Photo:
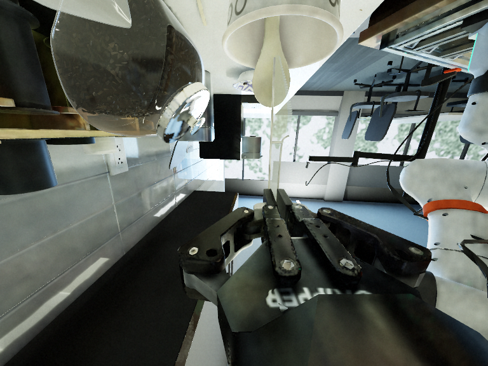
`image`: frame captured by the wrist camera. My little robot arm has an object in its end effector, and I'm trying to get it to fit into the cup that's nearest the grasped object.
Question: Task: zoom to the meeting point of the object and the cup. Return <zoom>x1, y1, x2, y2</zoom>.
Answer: <zoom>180, 0, 380, 200</zoom>
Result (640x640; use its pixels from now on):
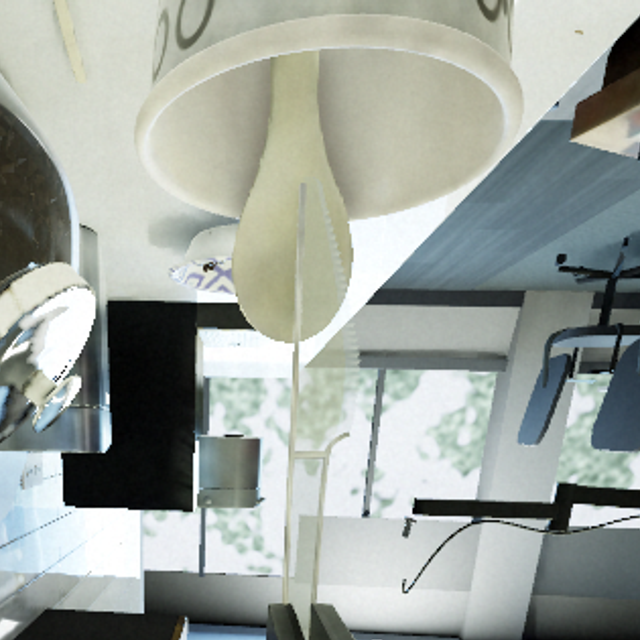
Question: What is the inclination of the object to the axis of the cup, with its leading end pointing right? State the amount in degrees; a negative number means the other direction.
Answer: -1
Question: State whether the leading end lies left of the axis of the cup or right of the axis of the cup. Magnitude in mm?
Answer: Left, 0.1 mm
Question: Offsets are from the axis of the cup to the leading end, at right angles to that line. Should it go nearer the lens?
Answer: Yes
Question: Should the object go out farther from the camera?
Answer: No
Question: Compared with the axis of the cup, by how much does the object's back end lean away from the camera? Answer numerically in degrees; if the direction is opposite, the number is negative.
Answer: -1
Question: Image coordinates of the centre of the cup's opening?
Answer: (314,160)
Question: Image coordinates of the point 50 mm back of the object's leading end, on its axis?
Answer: (301,385)
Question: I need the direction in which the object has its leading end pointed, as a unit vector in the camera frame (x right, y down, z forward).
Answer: [0.01, -0.96, -0.26]
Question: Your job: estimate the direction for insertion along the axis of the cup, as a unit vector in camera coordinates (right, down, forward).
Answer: [0.03, -0.96, -0.29]
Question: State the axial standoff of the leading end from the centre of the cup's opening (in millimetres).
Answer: 1.5 mm
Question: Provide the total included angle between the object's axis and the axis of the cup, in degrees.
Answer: 2°
